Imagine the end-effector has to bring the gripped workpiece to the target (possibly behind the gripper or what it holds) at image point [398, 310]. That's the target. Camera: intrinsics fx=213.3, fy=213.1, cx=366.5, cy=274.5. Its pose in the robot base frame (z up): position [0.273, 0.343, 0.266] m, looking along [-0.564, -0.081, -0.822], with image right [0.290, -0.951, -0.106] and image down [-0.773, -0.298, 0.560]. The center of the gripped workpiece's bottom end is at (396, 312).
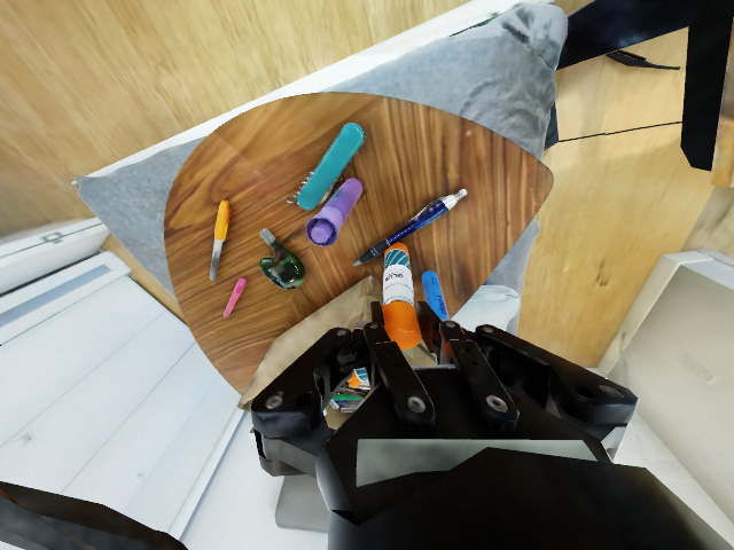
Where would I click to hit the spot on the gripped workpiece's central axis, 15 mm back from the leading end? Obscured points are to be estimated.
(399, 328)

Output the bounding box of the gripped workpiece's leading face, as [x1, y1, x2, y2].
[379, 301, 414, 322]

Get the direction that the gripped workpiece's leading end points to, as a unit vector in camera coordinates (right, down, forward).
[-0.03, -0.68, 0.73]

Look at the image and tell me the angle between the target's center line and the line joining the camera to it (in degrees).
43

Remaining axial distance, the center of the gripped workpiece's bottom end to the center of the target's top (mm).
4 mm

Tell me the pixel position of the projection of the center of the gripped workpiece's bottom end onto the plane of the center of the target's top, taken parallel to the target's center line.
(396, 308)

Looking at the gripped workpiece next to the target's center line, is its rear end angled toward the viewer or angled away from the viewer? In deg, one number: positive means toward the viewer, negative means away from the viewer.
-10

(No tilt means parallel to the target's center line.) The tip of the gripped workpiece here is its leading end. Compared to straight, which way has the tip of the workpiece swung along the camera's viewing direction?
Toward the camera

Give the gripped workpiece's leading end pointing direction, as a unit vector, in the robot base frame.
[0.11, 0.17, -0.98]

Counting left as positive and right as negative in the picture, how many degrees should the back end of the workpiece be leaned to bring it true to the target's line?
7°

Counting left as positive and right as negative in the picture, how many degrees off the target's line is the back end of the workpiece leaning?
-7°

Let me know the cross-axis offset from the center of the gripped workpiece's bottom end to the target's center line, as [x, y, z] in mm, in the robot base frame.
[-0.9, -2.2, 0.0]

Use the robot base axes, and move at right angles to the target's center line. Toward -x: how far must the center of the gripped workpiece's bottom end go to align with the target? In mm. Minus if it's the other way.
+1

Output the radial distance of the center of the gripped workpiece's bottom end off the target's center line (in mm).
2
